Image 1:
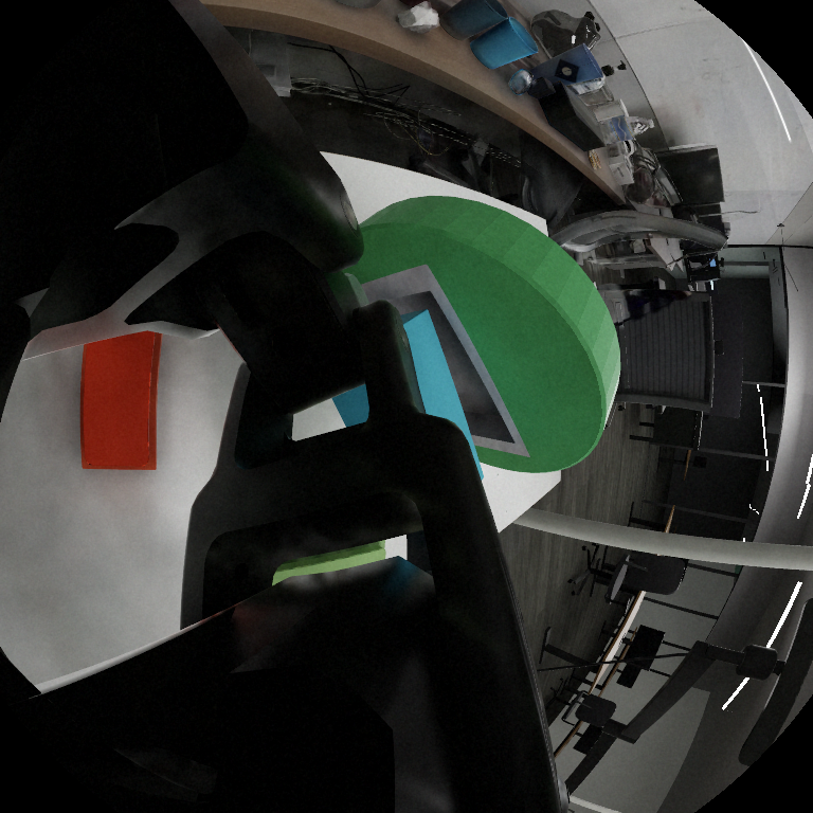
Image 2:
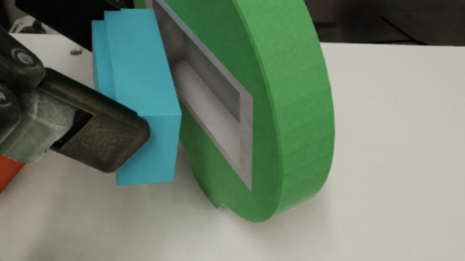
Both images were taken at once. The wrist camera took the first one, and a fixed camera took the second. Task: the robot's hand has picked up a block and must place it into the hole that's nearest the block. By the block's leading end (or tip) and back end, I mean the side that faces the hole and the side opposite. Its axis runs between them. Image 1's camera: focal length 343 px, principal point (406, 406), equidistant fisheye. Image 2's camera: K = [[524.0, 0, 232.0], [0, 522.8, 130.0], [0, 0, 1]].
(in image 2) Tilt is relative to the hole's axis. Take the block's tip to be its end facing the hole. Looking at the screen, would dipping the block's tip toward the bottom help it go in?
No
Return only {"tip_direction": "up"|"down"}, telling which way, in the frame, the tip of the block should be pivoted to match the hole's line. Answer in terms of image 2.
{"tip_direction": "up"}
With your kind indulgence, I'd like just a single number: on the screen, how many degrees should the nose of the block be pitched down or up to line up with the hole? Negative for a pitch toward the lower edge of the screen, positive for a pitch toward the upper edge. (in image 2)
+19°
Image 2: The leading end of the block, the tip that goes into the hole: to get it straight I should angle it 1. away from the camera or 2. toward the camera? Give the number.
1
